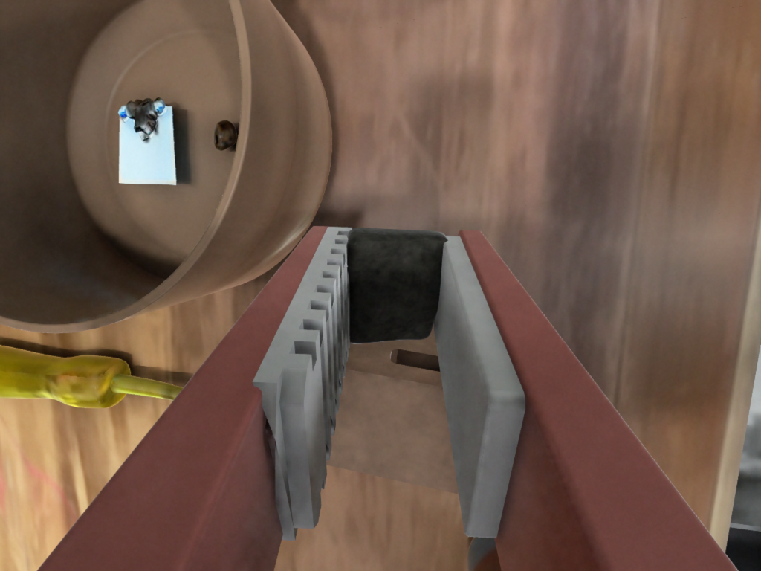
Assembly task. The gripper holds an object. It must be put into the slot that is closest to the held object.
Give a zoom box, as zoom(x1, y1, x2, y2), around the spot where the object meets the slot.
zoom(180, 190, 510, 520)
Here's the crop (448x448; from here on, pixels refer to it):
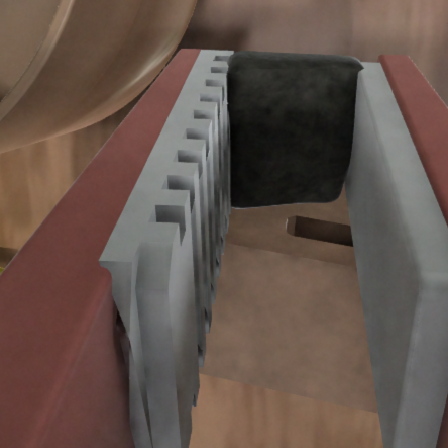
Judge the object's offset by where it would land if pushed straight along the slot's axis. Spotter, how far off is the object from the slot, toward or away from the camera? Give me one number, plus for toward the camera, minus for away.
+12 mm
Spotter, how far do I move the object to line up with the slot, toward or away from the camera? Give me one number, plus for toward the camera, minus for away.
-12 mm
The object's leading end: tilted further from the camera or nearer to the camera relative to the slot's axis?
Further
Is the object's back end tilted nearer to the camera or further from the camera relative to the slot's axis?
Nearer
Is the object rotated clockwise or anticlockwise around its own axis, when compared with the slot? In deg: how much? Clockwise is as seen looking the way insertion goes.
Anticlockwise, 20°
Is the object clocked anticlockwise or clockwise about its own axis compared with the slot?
Anticlockwise
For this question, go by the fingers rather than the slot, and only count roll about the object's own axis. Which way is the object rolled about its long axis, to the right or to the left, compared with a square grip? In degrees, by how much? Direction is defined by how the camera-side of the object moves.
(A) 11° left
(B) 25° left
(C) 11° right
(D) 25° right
C
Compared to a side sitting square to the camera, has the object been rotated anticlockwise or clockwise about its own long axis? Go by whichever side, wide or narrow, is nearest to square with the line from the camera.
Anticlockwise
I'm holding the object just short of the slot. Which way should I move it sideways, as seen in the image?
Right.
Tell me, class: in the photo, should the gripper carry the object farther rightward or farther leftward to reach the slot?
It should carry it farther rightward.
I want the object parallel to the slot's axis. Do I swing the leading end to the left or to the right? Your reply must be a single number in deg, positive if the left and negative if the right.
-1
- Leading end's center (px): x=282, y=200
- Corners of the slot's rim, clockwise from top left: x=288, y=214, x=392, y=232, x=392, y=254, x=282, y=233
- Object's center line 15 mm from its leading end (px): x=295, y=105
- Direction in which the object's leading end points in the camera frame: [-0.09, 0.85, 0.53]
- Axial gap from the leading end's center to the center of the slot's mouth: 11 mm
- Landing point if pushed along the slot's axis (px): x=274, y=267
